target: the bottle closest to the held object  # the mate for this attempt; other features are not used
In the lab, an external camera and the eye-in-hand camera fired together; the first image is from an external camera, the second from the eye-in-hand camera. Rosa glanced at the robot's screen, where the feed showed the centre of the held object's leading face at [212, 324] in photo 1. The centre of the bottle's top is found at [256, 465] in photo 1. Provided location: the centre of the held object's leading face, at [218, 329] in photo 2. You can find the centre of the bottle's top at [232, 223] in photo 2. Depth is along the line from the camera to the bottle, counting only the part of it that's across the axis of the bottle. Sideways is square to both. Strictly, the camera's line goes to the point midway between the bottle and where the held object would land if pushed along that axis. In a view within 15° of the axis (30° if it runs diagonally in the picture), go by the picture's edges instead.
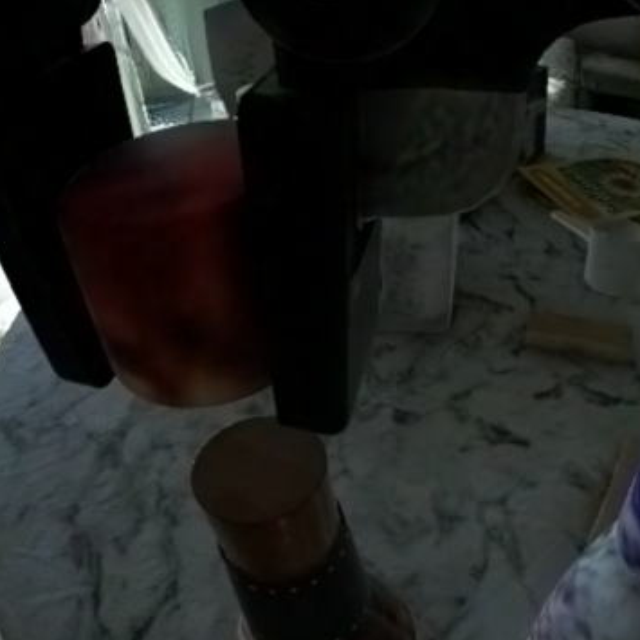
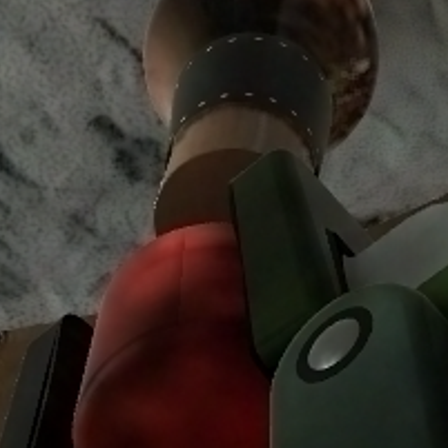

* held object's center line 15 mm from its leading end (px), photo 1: [184, 215]
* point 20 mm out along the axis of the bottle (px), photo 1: [223, 364]
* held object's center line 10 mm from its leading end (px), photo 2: [221, 385]
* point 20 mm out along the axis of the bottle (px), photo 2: [219, 299]
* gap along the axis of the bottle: 26.4 mm
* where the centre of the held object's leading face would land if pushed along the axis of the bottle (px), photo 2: [235, 223]
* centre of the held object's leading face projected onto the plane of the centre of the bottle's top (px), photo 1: [258, 466]
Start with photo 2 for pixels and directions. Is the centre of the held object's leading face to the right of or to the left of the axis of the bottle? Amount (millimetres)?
0.4 mm right
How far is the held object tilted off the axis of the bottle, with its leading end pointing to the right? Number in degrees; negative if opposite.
-7
